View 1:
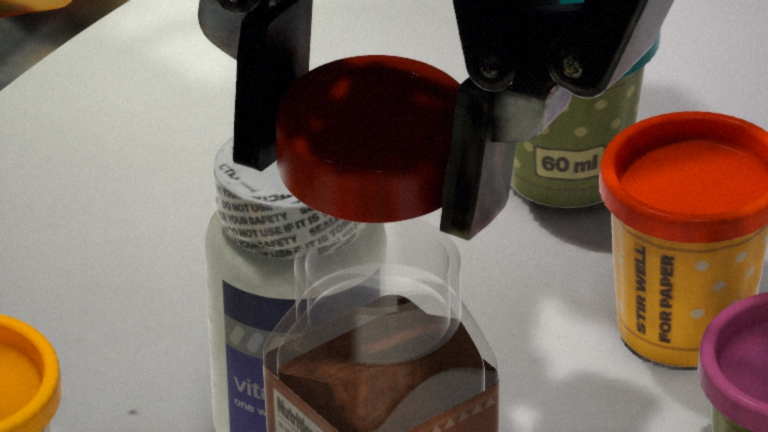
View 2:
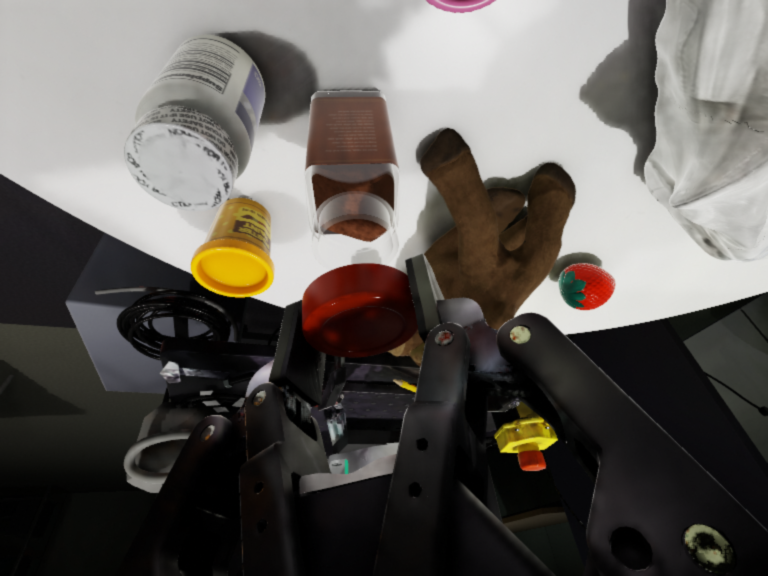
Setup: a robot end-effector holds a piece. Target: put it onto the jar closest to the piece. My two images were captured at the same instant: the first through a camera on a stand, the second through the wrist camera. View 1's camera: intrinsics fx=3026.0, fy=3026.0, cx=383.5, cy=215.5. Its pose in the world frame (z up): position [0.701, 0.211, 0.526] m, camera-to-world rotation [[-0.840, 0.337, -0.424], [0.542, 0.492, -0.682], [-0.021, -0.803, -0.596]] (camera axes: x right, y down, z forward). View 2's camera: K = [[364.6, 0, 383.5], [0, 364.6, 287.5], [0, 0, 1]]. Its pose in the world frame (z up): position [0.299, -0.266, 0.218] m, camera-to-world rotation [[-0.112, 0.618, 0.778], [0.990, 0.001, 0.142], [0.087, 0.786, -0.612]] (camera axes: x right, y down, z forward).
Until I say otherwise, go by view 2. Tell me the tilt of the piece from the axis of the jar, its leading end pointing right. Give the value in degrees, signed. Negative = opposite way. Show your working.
Leading end at (360, 300)
10 mm back along its center line: (362, 322)
If it were straight, that would be at (361, 322)
The difference has a component of 1.5 px right
At about 2.69 px/mm, that's 1.5 / 2.69 = 0.6 mm
Its tail end leans asin(0.6 / 10) = 3° that way, so its leading end points left
Answer: -3
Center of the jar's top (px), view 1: (377, 261)
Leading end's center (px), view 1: (376, 160)
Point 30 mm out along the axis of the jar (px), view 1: (374, 154)
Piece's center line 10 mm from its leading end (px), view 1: (376, 125)
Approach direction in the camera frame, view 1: [0.02, 0.80, 0.60]
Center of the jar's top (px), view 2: (356, 248)
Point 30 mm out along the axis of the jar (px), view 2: (359, 303)
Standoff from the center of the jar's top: 28.6 mm
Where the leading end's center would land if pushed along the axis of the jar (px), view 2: (357, 247)
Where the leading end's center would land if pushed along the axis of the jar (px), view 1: (379, 262)

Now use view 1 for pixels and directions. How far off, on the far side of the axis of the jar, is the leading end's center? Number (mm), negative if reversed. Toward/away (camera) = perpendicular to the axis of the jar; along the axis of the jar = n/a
-0.3

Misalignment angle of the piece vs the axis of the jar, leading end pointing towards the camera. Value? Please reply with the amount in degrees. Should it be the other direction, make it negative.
-3

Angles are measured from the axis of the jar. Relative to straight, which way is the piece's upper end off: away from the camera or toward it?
Its upper end is off toward the camera.
